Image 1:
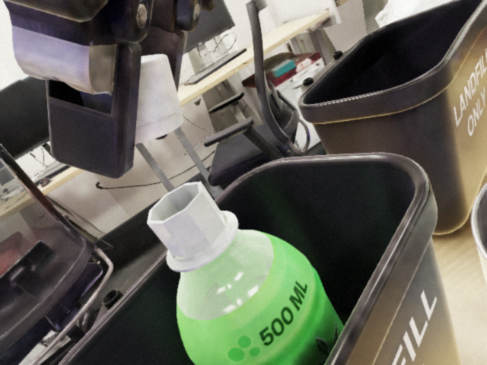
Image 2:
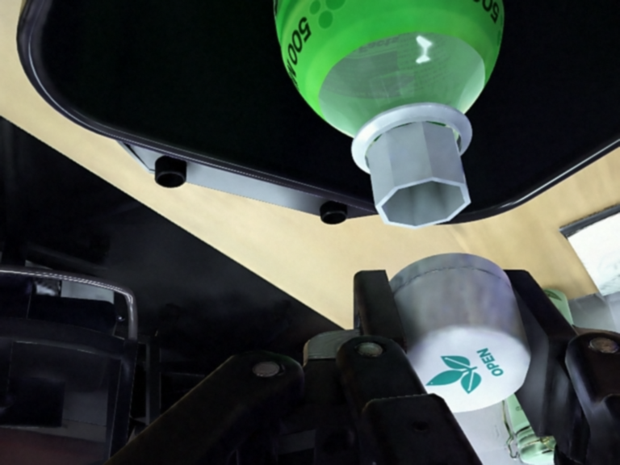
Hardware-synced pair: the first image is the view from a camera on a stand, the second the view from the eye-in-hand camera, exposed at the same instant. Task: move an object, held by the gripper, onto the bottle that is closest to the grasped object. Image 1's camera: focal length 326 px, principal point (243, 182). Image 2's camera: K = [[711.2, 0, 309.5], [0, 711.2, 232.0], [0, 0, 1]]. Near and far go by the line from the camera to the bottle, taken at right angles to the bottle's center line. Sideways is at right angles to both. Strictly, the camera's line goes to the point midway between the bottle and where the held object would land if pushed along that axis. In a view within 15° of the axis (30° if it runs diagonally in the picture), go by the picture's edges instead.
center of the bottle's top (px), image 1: (174, 201)
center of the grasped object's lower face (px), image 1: (138, 130)
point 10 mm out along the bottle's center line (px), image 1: (158, 180)
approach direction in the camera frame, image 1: [0.46, 0.78, 0.42]
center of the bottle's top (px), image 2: (423, 204)
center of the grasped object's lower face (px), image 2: (444, 299)
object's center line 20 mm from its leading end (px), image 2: (460, 370)
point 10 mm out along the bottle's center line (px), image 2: (429, 239)
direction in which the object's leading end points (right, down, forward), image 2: [-0.01, -0.66, 0.75]
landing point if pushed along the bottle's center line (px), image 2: (424, 194)
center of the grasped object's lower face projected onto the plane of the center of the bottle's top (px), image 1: (186, 196)
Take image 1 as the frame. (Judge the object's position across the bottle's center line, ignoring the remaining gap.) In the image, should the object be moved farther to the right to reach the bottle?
No
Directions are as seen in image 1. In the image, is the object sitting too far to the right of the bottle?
Yes
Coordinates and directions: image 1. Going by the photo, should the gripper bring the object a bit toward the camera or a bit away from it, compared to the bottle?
A bit away from the camera, 2.6 mm.
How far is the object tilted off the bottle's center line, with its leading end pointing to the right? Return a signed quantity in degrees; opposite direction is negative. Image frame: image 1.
-18
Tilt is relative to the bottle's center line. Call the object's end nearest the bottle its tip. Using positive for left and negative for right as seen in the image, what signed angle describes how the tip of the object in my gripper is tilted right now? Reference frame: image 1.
18°
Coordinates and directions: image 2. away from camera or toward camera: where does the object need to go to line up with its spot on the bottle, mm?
away from camera, 5.0 mm
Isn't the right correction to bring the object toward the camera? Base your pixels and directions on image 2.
No
